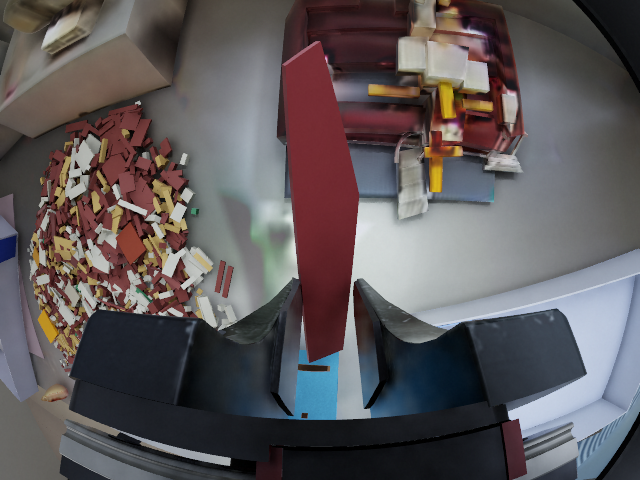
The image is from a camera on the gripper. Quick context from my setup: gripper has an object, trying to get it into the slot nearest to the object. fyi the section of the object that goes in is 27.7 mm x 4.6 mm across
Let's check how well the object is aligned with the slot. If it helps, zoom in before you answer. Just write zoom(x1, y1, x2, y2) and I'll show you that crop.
zoom(220, 220, 410, 410)
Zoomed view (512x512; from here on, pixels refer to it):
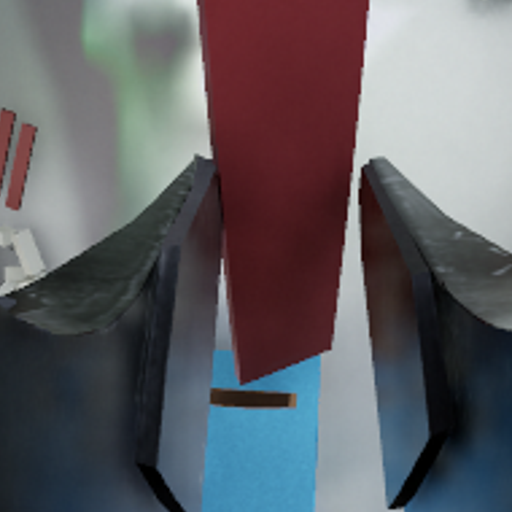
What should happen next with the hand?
Swing the object's rear end 7 degrees away from the camera, pivoting on its leading end. Twist it 28 degrees clockwise, as seen from its rear end. Move the object 12.5 mm left and 4.9 mm away from the camera. Then slide it straight in.
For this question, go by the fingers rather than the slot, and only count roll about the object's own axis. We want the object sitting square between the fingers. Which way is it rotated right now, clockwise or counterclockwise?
Right now it's rotated counterclockwise, by 24°.
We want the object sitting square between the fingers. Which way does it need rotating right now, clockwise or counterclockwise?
It needs rotating clockwise, by 24°.
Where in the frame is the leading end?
(284, 362)
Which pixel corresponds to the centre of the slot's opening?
(242, 398)
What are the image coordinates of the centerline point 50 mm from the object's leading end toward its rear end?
(283, 264)
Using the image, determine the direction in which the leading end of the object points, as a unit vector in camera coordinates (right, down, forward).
[0.02, 0.76, 0.65]
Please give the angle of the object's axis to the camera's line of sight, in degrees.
26 degrees
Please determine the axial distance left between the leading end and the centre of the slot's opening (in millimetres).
27.7 mm
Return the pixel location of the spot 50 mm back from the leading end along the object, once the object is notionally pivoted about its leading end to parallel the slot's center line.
(285, 242)
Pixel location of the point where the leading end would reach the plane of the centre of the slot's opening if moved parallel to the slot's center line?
(283, 411)
